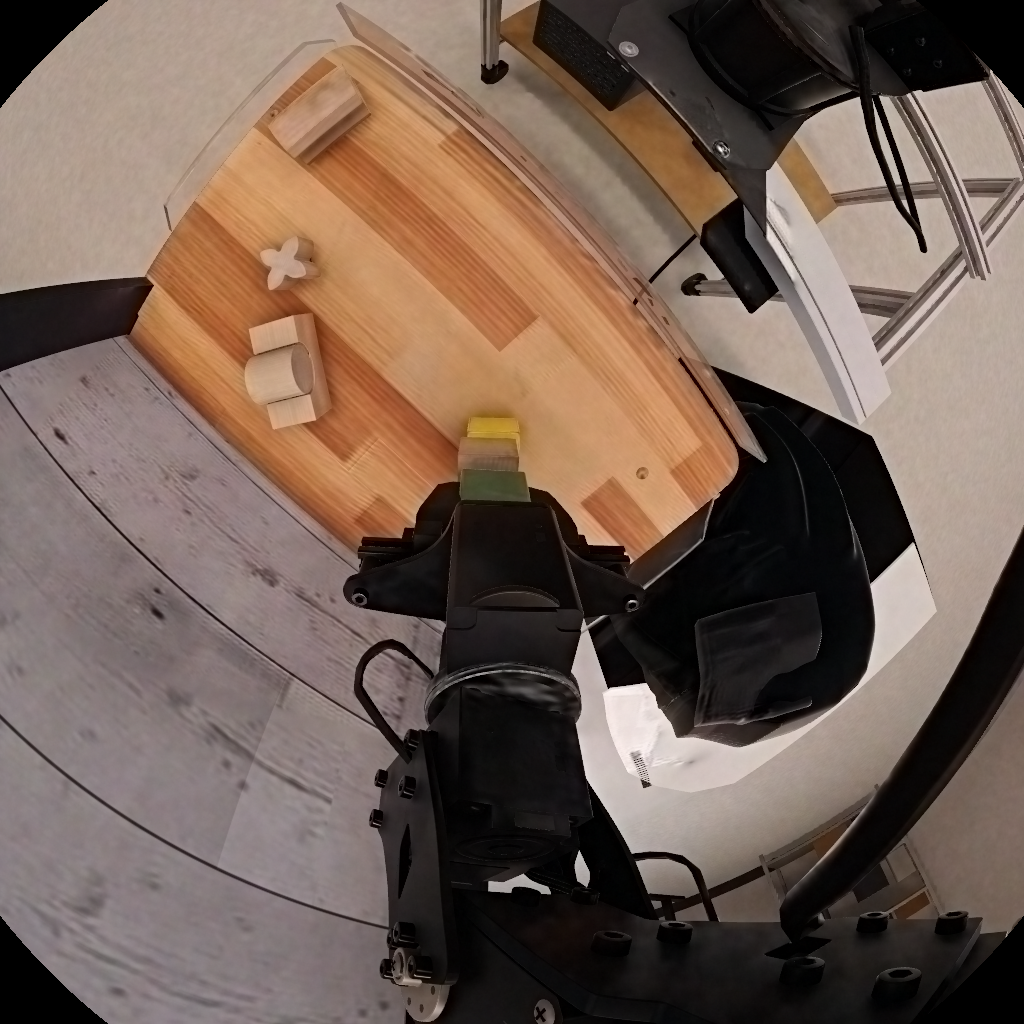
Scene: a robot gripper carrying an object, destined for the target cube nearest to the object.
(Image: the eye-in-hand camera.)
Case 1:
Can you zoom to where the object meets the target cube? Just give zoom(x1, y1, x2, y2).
zoom(440, 430, 560, 550)
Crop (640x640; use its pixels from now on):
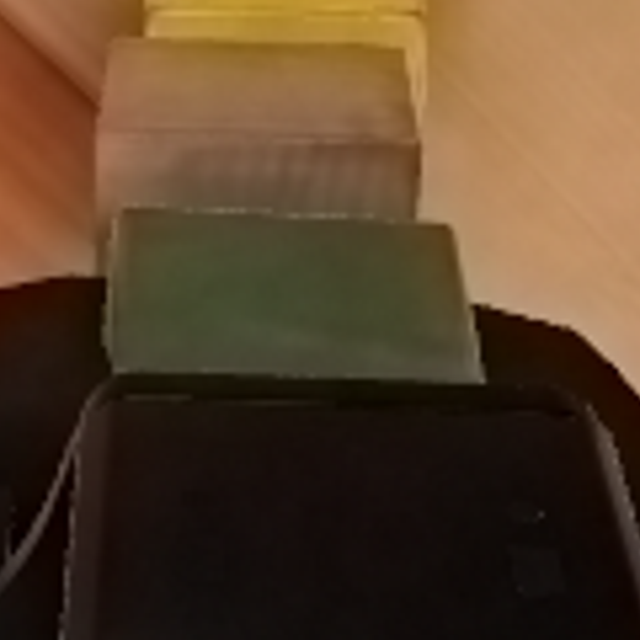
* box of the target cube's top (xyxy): [90, 132, 424, 430]
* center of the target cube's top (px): (252, 285)
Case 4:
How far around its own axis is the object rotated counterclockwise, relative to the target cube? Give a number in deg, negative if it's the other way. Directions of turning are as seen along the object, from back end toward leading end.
-1.5
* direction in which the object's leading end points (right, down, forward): [-0.06, -0.53, 0.85]
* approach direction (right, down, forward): [-0.05, -0.45, 0.89]
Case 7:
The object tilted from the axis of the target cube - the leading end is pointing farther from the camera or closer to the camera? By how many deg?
closer, 5.0°
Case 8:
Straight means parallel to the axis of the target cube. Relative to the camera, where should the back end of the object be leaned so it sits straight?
Toward the camera
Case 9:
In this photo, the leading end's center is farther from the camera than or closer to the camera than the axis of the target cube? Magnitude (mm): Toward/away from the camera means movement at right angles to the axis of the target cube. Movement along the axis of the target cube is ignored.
closer, 0.1 mm
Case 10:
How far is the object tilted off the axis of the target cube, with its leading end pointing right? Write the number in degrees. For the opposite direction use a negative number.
-0.7
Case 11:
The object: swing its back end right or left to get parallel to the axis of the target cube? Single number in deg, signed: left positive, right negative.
0.7
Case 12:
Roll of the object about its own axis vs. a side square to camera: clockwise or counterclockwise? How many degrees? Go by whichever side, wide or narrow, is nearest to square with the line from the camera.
clockwise, 6.0°
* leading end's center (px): (274, 358)
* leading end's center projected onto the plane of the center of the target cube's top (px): (273, 284)
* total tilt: 5.1°
